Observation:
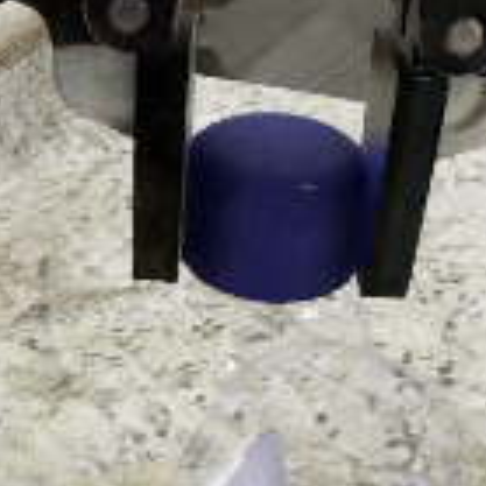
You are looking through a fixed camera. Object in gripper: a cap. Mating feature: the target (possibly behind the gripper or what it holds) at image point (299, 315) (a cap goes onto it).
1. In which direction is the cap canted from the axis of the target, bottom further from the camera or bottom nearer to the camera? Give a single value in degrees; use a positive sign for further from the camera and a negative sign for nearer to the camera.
-4.4
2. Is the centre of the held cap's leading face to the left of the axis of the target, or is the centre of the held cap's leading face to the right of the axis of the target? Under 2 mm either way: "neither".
left
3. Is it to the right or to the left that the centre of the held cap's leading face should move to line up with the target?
right
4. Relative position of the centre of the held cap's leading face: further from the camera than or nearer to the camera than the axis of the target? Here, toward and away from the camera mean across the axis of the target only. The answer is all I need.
further
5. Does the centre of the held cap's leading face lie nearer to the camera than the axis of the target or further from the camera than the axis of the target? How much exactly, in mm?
further, 2.9 mm
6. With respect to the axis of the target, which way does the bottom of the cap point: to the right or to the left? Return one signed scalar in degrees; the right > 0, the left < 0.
-12.8
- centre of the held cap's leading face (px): (269, 248)
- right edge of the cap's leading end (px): (358, 250)
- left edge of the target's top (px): (229, 326)
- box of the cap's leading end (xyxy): [178, 201, 359, 305]
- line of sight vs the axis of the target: 45.7 degrees
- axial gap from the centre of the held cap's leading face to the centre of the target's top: 13.9 mm
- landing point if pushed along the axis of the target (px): (279, 307)
